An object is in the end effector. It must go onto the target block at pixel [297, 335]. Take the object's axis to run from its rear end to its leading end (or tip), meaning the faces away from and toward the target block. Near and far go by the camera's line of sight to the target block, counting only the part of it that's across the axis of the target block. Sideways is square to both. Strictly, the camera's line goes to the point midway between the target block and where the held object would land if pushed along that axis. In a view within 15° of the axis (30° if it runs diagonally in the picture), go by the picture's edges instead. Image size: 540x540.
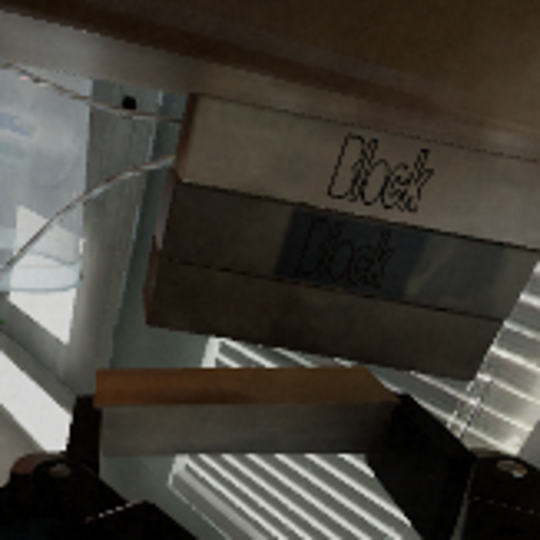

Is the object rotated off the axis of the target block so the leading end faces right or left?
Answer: Left

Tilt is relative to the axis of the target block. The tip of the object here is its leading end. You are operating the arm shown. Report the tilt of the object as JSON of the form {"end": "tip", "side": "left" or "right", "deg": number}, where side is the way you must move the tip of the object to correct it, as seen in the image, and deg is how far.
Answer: {"end": "tip", "side": "right", "deg": 11.3}

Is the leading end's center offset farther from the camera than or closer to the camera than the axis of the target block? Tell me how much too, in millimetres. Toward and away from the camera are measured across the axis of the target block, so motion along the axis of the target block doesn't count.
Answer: Can't tell exactly from this view: somewhere between 4.0 mm closer and 7.0 mm farther. I'd look again from closer, or from another side.
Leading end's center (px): [237, 383]
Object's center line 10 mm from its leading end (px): [234, 418]
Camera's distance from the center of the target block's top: 15.3 cm
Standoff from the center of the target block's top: 17.6 mm
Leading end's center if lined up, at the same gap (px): [274, 401]
